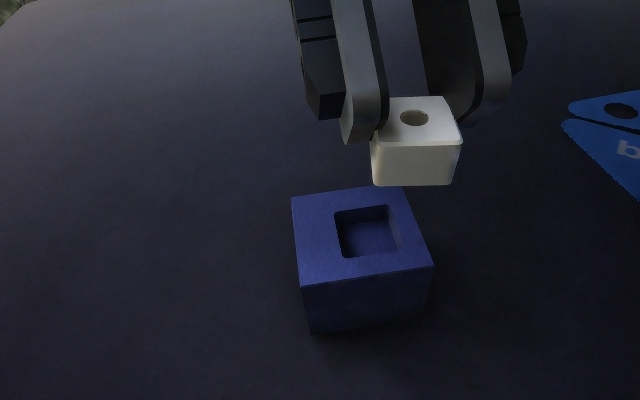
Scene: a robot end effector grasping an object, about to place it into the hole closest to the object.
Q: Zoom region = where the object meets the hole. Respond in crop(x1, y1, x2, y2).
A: crop(290, 70, 540, 320)
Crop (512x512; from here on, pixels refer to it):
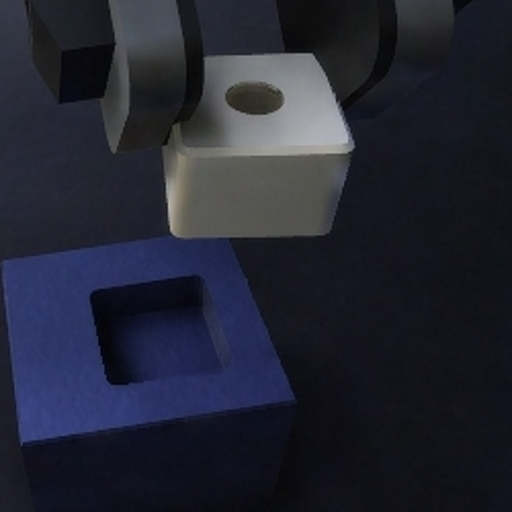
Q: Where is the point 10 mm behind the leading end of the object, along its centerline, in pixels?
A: (252, 114)
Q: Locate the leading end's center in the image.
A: (240, 187)
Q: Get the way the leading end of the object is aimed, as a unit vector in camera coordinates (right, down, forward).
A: [0.06, 0.67, 0.74]
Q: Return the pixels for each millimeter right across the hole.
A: 7.2
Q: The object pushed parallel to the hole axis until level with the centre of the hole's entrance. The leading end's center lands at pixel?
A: (221, 339)
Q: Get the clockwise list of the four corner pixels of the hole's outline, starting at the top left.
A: (87, 290), (202, 273), (236, 367), (108, 387)
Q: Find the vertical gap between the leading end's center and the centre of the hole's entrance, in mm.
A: 27.4 mm
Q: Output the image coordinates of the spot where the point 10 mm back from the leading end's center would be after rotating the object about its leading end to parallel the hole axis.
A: (250, 113)
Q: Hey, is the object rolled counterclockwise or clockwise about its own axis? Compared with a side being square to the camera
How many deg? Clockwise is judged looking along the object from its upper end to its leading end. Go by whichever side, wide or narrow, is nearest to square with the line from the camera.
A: counterclockwise, 13°
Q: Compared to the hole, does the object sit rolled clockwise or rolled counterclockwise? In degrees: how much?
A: clockwise, 9°
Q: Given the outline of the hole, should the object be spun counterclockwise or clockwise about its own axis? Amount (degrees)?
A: counterclockwise, 9°
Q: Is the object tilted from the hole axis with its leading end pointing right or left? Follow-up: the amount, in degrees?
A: left, 1°
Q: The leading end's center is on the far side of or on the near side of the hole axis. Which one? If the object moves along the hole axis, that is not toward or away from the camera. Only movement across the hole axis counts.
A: near side
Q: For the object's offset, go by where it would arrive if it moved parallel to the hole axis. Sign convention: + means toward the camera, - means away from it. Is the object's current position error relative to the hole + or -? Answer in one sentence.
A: The error is +.
